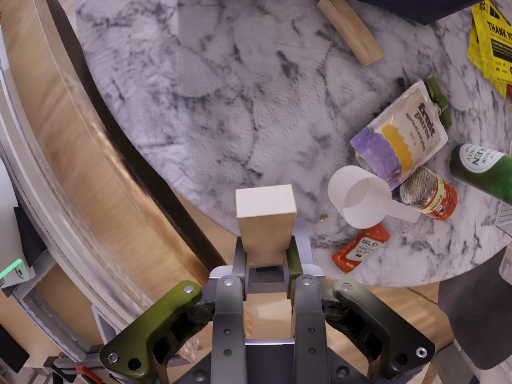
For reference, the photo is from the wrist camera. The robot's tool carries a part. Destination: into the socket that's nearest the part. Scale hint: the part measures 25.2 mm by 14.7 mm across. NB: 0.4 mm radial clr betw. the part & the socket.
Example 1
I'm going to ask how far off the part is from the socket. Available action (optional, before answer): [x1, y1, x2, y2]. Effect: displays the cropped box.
[170, 120, 360, 310]
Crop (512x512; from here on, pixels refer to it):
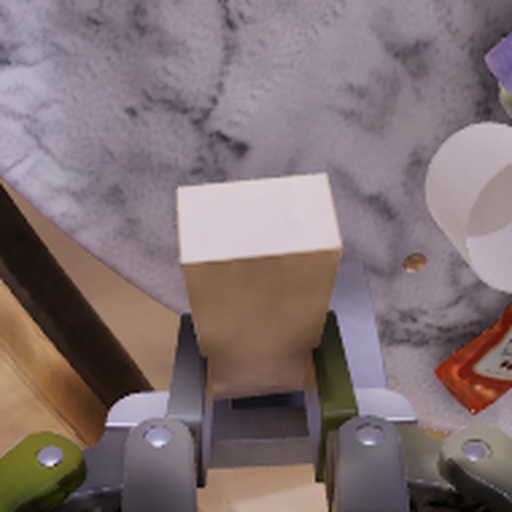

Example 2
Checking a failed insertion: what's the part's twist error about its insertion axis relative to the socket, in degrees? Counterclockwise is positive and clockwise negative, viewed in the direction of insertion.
4°

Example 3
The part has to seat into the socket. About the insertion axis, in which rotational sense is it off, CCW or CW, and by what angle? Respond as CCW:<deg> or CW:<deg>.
CCW:4

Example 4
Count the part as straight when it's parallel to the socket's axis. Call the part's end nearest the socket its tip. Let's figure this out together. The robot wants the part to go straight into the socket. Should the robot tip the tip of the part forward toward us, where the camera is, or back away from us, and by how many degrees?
Forward toward us, 12 degrees.

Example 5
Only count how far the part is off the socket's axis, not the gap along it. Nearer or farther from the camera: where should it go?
nearer

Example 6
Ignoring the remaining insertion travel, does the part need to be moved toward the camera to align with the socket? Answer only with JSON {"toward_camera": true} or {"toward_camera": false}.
{"toward_camera": true}

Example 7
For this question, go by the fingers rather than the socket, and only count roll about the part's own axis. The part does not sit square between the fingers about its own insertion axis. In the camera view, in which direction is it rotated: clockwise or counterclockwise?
Counterclockwise

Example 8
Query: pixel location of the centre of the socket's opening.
(277, 381)

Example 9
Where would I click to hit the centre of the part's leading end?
(257, 369)

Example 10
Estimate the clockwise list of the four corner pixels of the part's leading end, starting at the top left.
(207, 348), (300, 338), (308, 390), (211, 400)

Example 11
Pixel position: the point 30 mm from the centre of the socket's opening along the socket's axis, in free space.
(278, 316)

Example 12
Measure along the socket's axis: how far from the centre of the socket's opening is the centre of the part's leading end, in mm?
3.2 mm

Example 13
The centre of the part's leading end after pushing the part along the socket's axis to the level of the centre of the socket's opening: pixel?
(257, 375)
